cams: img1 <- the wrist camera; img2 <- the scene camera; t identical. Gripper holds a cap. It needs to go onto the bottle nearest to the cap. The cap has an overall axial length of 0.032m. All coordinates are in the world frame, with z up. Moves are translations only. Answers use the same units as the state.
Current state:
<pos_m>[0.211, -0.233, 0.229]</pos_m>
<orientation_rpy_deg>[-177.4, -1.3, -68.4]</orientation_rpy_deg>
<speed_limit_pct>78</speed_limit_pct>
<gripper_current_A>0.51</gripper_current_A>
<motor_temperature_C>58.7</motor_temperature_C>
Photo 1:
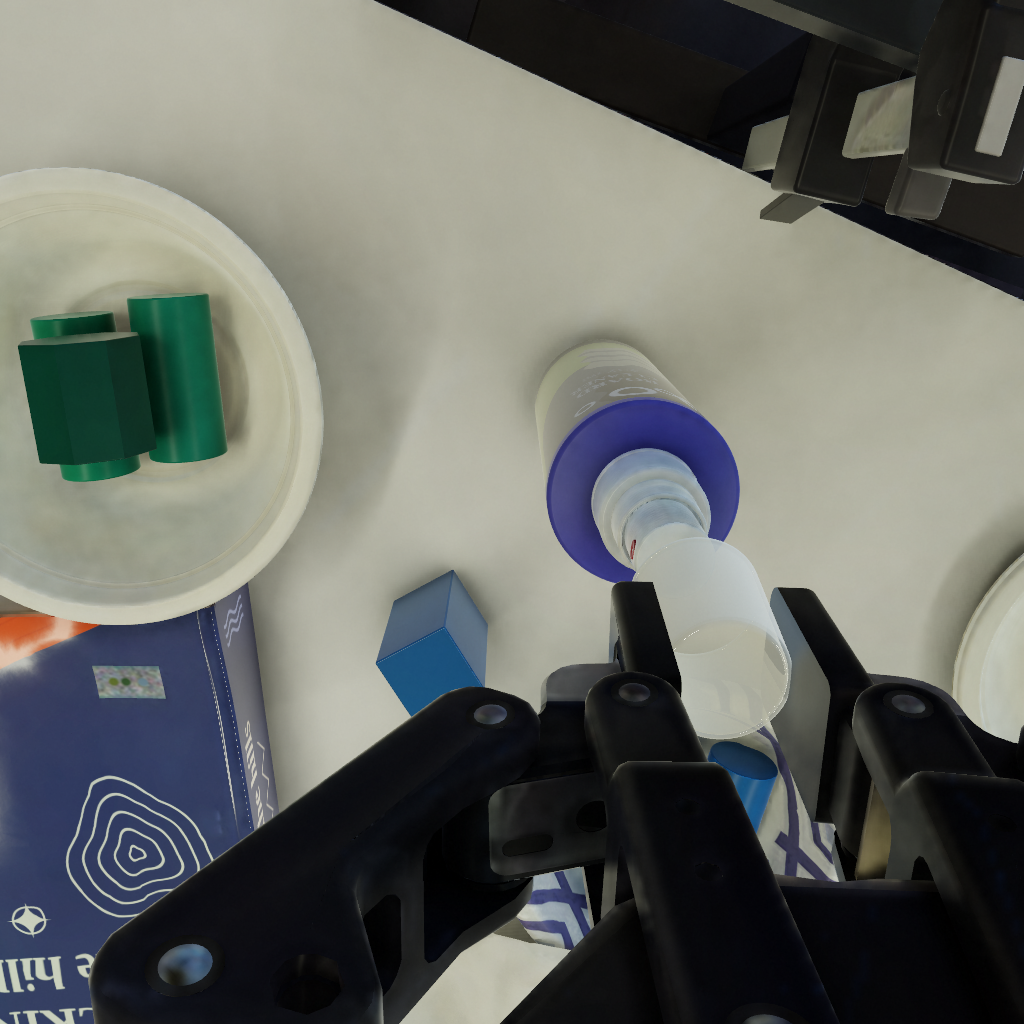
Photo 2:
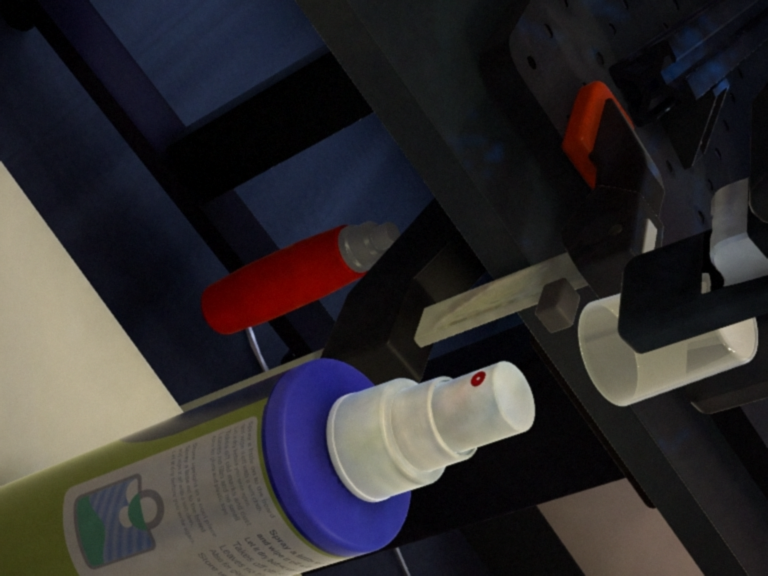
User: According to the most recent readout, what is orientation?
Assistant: [-177.4, -1.3, -68.4]
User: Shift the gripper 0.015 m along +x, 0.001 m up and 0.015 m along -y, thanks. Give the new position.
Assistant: [0.226, -0.248, 0.230]
